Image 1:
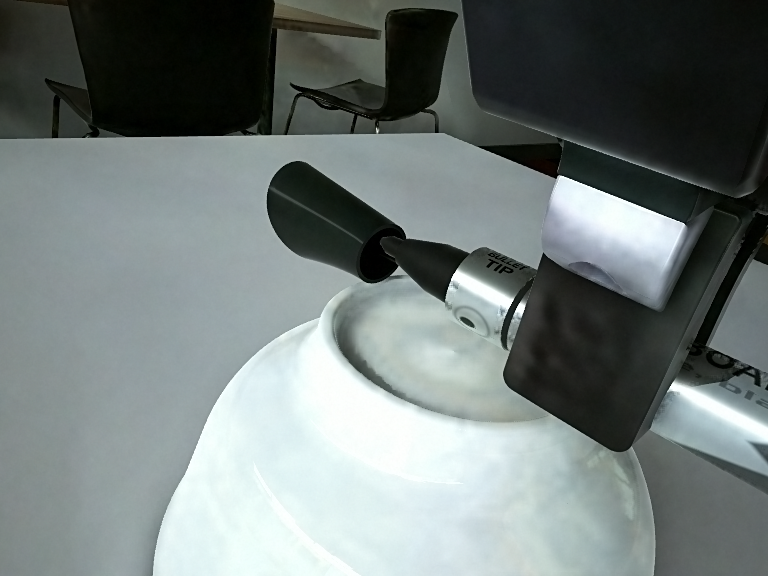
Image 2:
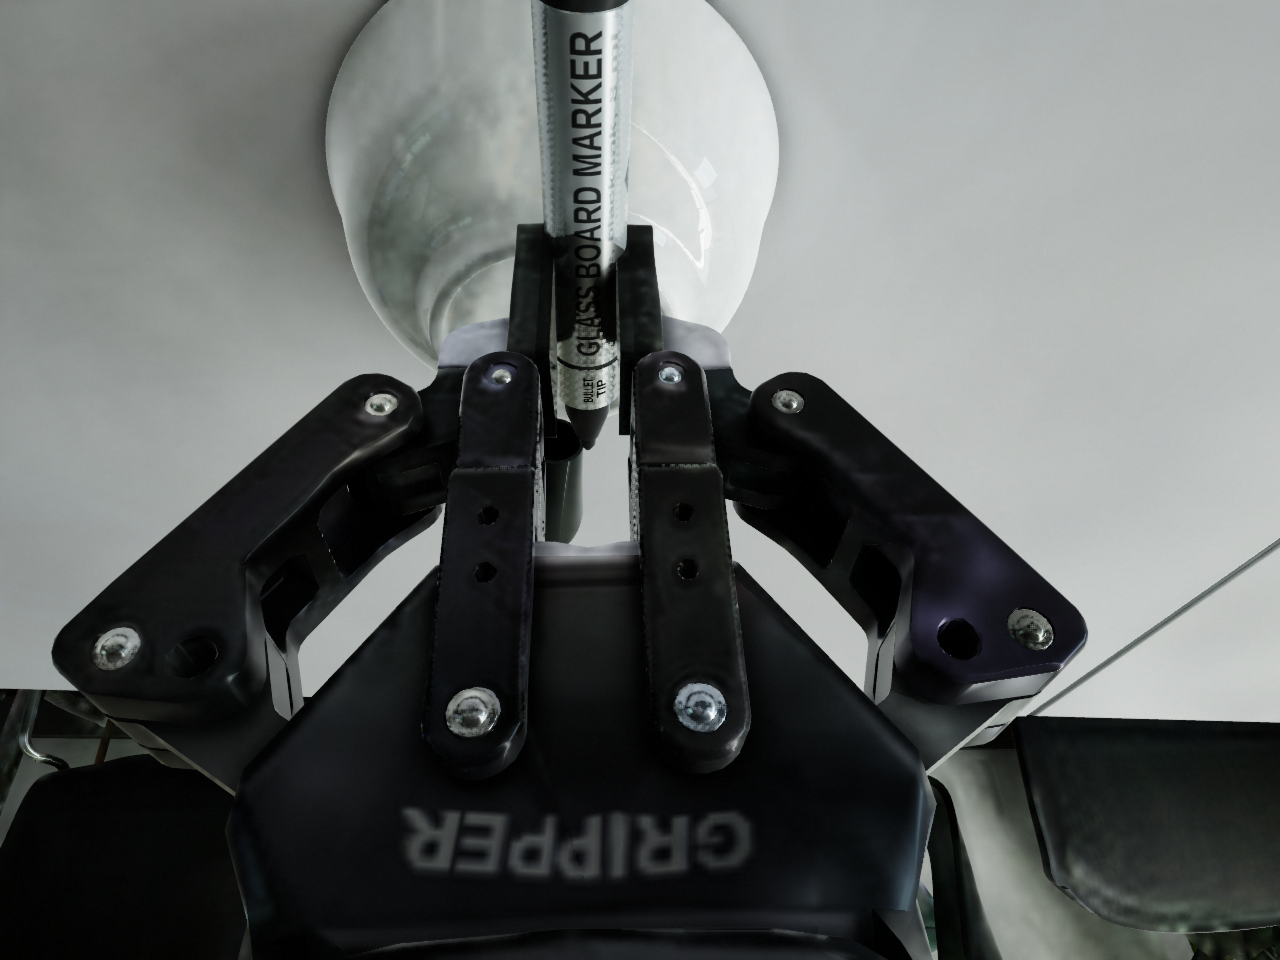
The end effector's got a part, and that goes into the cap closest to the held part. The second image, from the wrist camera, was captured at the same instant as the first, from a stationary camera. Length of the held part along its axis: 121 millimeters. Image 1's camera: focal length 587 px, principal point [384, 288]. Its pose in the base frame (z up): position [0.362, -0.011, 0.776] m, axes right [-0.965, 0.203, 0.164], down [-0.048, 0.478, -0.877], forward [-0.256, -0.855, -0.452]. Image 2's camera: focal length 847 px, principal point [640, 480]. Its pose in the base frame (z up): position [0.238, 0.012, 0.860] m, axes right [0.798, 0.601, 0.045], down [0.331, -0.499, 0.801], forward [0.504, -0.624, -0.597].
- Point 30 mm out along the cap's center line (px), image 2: [562, 356]
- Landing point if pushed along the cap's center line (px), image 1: [361, 227]
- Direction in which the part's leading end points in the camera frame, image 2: [-0.04, 0.58, 0.81]
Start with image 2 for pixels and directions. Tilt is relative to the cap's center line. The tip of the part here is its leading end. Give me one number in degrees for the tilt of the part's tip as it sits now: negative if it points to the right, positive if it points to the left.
-6°
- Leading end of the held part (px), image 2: [587, 448]
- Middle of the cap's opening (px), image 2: [554, 440]
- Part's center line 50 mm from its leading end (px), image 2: [586, 295]
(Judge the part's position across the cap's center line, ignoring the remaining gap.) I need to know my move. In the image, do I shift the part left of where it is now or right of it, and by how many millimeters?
Left of it, 8.7 mm
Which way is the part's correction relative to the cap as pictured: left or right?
Left
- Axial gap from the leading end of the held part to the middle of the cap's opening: 7.0 mm
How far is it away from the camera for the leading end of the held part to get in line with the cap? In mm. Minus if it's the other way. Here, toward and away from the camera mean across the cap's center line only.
7.2
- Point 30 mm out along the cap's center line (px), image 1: [475, 315]
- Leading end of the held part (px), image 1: [381, 240]
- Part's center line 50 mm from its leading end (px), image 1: [597, 348]
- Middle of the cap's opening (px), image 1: [382, 254]
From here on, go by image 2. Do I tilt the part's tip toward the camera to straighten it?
Yes.
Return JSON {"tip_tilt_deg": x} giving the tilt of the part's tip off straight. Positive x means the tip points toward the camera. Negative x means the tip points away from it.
{"tip_tilt_deg": -2}
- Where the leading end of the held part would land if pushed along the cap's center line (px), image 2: [585, 466]
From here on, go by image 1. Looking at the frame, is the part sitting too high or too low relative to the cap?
Too high
